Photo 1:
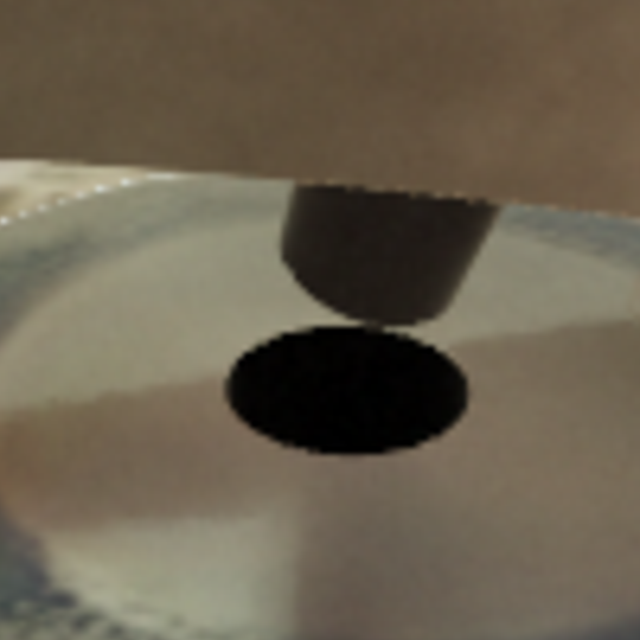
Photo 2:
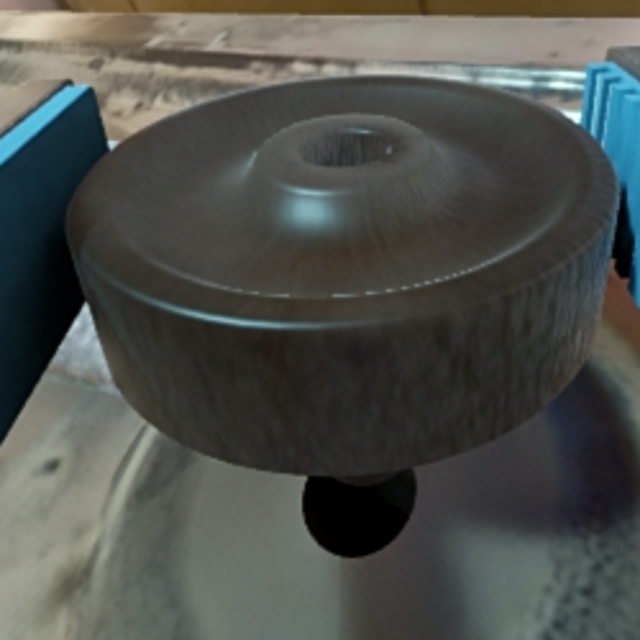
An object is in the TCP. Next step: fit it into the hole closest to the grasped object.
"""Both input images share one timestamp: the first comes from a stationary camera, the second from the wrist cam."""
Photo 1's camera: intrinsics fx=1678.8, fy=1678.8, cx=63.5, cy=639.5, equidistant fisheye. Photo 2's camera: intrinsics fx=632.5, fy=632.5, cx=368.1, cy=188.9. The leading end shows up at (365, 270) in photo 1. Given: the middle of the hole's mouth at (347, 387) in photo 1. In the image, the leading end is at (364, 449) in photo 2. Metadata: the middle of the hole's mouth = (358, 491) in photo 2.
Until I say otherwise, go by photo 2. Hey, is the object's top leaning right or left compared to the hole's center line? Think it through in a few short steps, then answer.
Leading end at (364, 449)
50 mm back along its center line: (344, 173)
If it were straight, that would be at (234, 244)
The difference has a component of 94.0 px right
At about 8.17 px/mm, that's 94.0 / 8.17 = 11.5 mm
Its top leans asin(11.5 / 50) = 13° that way, so its leading end points left
Answer: right
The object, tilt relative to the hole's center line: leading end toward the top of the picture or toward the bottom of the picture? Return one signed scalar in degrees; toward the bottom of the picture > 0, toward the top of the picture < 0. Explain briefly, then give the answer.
Leading end at (364, 449)
50 mm back along its center line: (344, 173)
If it were straight, that would be at (234, 244)
The difference has a component of 67.6 px toward the top of the picture
At about 5.89 px/mm, that's 67.6 / 5.89 = 11.5 mm
Its top leans asin(11.5 / 50) = 13° that way, so its leading end points toward the bottom of the picture
Answer: 13
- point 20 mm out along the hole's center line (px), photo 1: (349, 178)
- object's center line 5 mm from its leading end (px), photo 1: (383, 223)
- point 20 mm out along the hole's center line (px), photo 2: (320, 439)
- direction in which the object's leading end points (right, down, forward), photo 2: [0.05, 0.88, 0.47]
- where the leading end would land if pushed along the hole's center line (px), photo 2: (388, 486)
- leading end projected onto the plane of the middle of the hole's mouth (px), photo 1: (362, 421)
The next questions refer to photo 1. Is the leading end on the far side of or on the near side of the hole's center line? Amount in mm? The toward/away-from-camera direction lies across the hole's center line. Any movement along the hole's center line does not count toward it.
5.3 mm to the near side
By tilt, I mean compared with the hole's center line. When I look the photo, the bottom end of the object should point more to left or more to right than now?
right
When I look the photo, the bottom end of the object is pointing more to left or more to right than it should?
left
